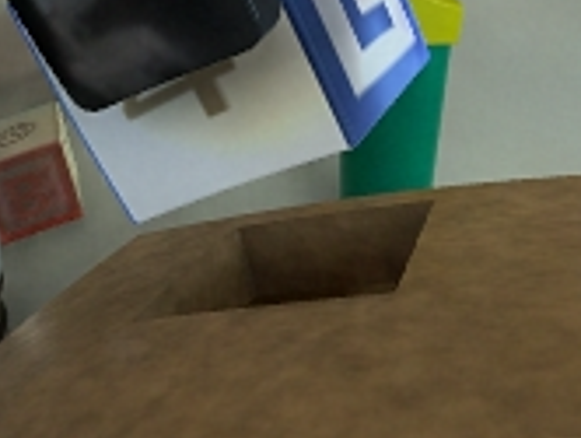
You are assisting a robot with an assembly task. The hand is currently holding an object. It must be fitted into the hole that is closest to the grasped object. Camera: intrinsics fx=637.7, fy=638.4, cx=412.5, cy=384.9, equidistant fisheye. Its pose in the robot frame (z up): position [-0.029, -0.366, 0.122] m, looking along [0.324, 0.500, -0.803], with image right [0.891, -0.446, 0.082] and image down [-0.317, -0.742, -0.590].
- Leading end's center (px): (288, 132)
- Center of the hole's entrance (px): (295, 251)
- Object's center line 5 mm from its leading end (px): (270, 95)
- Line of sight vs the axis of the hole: 73°
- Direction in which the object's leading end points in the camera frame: [0.36, 0.72, 0.60]

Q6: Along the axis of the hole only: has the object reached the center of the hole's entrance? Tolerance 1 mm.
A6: No
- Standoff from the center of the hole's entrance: 14.8 mm
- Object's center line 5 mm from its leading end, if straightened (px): (279, 91)
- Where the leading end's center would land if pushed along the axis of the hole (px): (315, 246)

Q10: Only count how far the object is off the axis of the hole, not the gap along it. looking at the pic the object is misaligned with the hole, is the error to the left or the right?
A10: to the right

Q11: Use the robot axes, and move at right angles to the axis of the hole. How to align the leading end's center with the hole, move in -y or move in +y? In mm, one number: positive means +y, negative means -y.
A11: 0.4

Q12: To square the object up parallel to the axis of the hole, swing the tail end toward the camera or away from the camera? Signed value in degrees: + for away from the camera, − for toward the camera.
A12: 5

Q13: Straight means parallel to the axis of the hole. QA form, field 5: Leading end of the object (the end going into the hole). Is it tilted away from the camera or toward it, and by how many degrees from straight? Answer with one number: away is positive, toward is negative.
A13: 5°

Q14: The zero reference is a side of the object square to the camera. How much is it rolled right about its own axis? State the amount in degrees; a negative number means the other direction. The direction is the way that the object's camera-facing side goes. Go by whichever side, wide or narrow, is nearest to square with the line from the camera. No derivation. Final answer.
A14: -31

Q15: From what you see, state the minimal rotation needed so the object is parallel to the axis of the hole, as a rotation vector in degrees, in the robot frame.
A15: [-1, 12, -6]

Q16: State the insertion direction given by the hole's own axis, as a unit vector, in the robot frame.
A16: [0.05, -0.43, -0.90]

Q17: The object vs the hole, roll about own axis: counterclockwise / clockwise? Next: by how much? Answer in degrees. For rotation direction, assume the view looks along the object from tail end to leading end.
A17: Clockwise, 8°

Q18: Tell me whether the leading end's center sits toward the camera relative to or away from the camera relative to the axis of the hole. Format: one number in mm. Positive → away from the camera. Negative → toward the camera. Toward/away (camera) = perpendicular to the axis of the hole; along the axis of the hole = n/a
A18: 0.0
